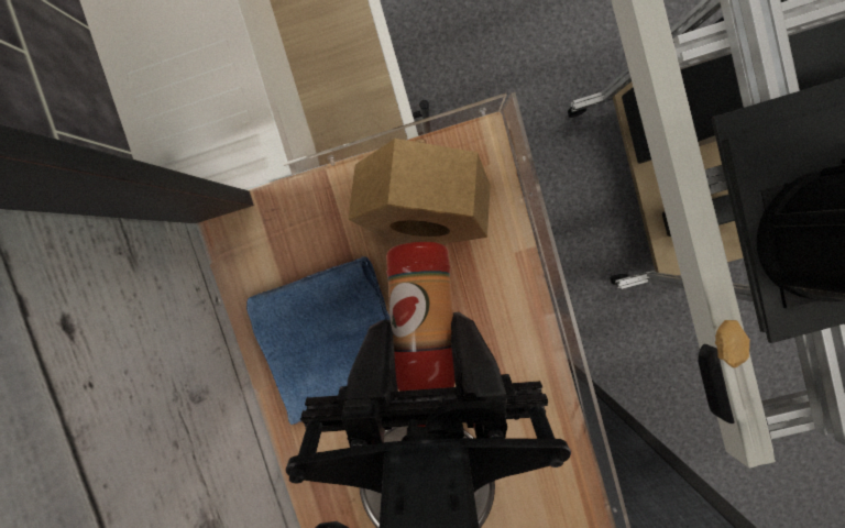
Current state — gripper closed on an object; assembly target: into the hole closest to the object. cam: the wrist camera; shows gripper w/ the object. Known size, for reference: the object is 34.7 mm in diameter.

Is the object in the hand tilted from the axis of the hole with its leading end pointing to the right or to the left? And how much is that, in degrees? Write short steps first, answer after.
Leading end at [417, 247]
50 mm back along its center line: [423, 341]
If it were straight, that would be at [408, 340]
The difference has a component of 15.0 px to the right
At about 1.91 px/mm, that's 15.0 / 1.91 = 7.9 mm
Its tail end leans asin(7.9 / 50) = 9° that way, so its leading end points to the left
Answer: left, 9°
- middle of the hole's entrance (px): [419, 229]
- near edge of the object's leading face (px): [417, 240]
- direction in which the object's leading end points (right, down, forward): [-0.07, -0.98, 0.18]
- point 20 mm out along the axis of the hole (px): [416, 261]
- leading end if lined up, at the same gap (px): [417, 252]
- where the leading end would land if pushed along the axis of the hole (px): [419, 222]
